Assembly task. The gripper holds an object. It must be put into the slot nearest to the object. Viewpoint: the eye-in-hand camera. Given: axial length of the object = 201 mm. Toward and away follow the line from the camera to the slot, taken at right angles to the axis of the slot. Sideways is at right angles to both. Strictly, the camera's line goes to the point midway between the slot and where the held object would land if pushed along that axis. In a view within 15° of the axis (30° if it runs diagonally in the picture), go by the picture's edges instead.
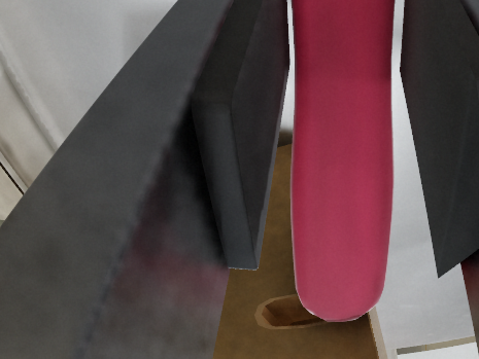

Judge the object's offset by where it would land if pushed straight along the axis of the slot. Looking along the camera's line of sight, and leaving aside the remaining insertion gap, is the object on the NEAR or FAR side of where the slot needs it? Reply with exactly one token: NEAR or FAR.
NEAR

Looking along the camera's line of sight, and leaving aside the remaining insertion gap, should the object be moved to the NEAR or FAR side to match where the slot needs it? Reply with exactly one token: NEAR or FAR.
FAR

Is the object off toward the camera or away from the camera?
toward the camera

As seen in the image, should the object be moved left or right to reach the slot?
Left

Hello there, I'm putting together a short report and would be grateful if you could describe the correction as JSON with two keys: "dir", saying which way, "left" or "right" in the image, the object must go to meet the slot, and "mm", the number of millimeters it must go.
{"dir": "left", "mm": 7}

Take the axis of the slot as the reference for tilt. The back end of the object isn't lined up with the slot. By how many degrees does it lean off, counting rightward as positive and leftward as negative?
+17°

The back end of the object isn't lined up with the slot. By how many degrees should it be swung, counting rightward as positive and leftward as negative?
-17°

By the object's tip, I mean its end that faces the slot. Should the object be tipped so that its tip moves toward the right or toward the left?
Its tip should move toward the right.
